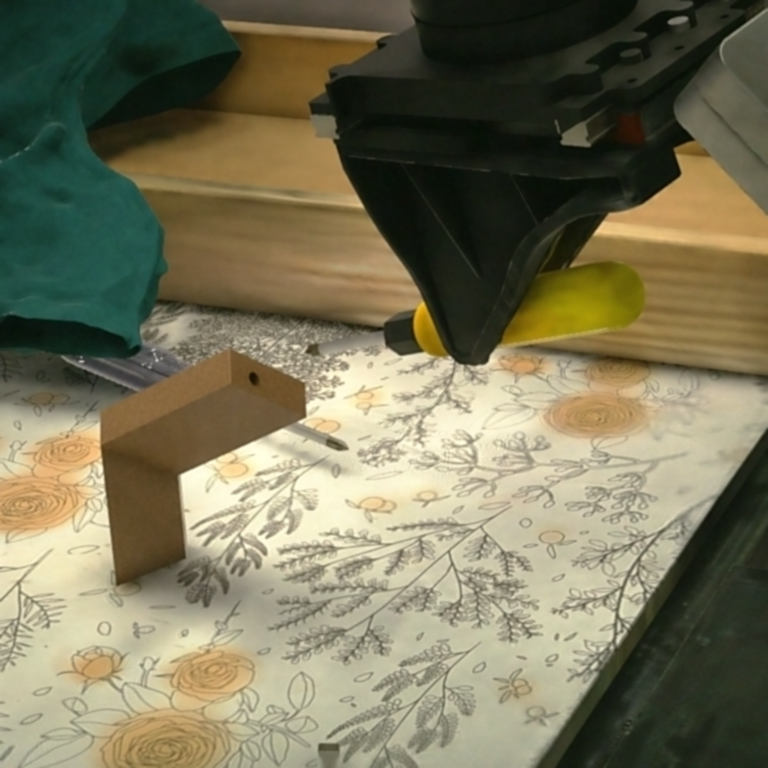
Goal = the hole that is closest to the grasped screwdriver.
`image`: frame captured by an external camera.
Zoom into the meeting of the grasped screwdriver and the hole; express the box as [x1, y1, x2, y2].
[190, 270, 370, 450]
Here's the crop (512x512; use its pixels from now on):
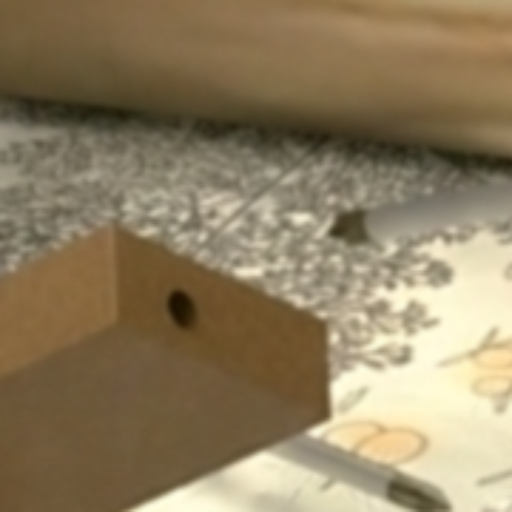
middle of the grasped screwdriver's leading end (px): (330, 232)
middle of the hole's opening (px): (183, 310)
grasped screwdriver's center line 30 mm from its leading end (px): (498, 201)
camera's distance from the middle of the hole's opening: 73.8 cm
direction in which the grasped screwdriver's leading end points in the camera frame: [-0.63, 0.10, 0.77]
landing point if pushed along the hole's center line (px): (192, 297)

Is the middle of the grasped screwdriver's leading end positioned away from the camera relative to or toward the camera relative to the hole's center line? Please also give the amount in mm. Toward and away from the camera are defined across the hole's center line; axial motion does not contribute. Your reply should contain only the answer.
away, 3 mm

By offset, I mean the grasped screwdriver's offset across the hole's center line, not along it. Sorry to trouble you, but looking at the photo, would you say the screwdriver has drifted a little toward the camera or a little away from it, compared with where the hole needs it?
away

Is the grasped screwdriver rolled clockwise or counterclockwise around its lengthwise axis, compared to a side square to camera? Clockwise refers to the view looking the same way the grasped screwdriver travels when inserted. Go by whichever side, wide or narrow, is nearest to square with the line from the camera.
clockwise

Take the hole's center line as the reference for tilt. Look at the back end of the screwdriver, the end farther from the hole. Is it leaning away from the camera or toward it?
Toward it

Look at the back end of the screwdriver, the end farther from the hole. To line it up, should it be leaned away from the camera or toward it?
Away
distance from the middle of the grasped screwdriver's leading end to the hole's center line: 3 mm
